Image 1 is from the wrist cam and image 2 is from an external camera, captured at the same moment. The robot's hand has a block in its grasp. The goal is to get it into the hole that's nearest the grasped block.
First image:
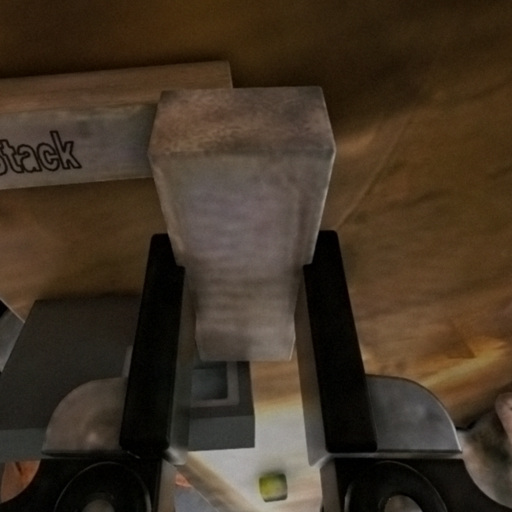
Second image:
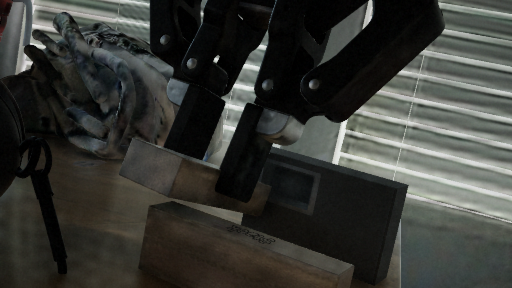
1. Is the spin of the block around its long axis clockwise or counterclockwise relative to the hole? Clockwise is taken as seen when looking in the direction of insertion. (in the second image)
Clockwise

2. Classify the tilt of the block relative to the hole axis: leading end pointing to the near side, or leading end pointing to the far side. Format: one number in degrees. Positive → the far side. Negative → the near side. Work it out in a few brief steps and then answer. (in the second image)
Leading end at (244, 192)
50 mm back along its center line: (187, 176)
If it were straight, that would be at (178, 205)
The difference has a component of 12.0 px to the near side
At about 2.03 px/mm, that's 12.0 / 2.03 = 5.9 mm
Its back end leans asin(5.9 / 50) = 7° that way, so its leading end points to the far side
So: +7

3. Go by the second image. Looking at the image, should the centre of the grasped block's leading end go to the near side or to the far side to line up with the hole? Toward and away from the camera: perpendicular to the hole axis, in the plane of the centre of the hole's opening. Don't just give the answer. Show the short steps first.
The second image: leading end at (244, 192), hole at (285, 185)
The first image: leading end at (245, 335), hole at (179, 373)
Let g be the gap along the axis, d the offset away from the second image's camera, and s the offset downward in the second image
s ≈ -0.4 mm
In the second image it looks 19.5 mm out along the axis: 0.47 g + 0.88 d = 19.5
In the first image it looks 20.0 mm across the axis (right is positive): 0.97 d - 0.22 s = 20.0
Solving: g = 3.1 mm, d = 20.5 mm
So: Near side
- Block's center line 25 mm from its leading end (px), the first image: (244, 292)
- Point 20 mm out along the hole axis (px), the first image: (170, 325)
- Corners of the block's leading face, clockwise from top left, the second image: (229, 169), (272, 186), (260, 217), (217, 198)
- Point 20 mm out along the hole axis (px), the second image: (264, 189)
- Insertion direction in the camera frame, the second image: [0.50, -0.03, 0.86]
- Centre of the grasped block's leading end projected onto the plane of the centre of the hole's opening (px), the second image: (248, 192)
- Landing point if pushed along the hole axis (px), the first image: (245, 342)
